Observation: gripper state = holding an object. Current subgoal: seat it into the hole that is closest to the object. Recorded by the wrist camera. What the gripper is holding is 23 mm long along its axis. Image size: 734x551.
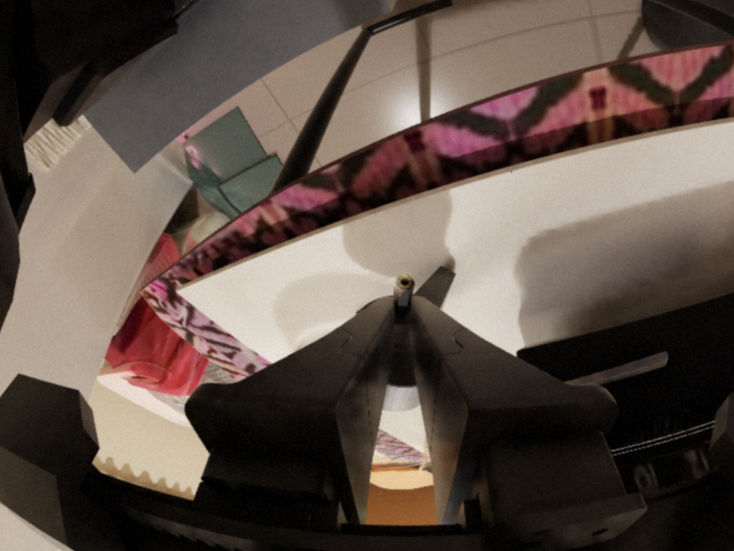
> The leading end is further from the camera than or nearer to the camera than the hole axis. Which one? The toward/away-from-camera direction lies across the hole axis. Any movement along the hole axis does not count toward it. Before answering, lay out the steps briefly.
Leading end at (400, 313), hole at (402, 337)
Gap along the axis ≈ 6.0 mm
Pushed straight in, it lands at (398, 322)
Its miss has a component of 13.2 px further from the camera
Scale that way ≈ 2.25 px/mm
Offset = 13.2 / 2.25 = 5.9 mm
Final answer: Further

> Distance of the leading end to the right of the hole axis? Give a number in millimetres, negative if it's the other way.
-2.6

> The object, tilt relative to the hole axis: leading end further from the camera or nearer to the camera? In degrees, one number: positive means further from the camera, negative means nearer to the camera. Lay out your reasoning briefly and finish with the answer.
Leading end at (400, 313)
20 mm back along its center line: (404, 286)
If it were straight, that would be at (408, 279)
The difference has a component of 7.7 px nearer to the camera
At about 2.4 px/mm, that's 7.7 / 2.4 = 3.2 mm
Its rear end leans asin(3.2 / 20) = 9° that way, so its leading end points further from the camera
Final answer: 9

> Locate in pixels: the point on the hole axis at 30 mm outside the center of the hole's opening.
(414, 287)

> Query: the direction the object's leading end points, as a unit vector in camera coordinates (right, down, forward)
[-0.08, 0.49, 0.87]

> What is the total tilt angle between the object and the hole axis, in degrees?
9
